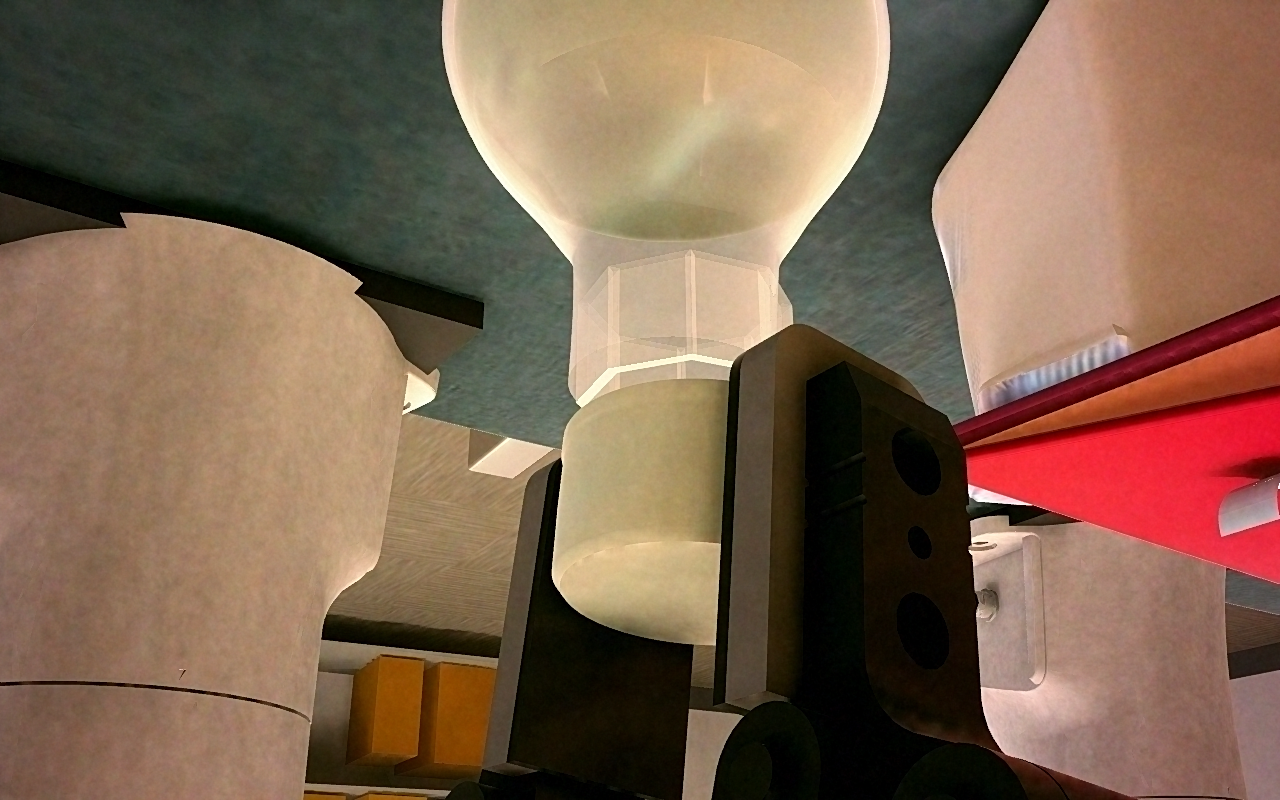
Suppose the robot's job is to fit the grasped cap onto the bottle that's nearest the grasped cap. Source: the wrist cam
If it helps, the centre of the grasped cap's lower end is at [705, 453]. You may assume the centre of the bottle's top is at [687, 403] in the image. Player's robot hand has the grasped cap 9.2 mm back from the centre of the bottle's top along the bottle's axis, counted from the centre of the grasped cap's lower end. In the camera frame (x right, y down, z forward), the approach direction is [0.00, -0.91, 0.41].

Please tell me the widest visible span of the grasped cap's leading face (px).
287
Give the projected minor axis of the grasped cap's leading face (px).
135
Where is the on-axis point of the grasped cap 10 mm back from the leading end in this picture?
[700, 536]
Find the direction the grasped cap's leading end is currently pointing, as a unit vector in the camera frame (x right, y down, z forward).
[0.08, -0.86, 0.50]
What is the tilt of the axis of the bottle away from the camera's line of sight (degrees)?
66.1
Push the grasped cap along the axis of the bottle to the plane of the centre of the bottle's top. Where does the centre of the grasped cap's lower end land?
[703, 378]
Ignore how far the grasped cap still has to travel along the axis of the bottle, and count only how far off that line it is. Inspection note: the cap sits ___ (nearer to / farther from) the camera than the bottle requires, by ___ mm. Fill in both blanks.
Nearer to, 6.8 mm
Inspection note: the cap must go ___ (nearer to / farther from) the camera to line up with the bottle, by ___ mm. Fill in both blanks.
Farther from, 6.8 mm
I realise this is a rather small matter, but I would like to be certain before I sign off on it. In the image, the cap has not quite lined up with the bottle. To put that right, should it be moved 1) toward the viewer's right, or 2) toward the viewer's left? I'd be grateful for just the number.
2
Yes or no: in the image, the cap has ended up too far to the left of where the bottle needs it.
No
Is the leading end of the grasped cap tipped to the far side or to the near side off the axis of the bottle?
Far side
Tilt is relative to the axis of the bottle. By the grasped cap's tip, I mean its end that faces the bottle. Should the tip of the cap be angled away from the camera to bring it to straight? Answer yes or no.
no
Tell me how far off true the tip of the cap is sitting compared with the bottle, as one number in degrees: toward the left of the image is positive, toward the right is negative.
-4.2°
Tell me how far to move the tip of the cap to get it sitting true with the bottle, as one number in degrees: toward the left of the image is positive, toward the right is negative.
4.2°
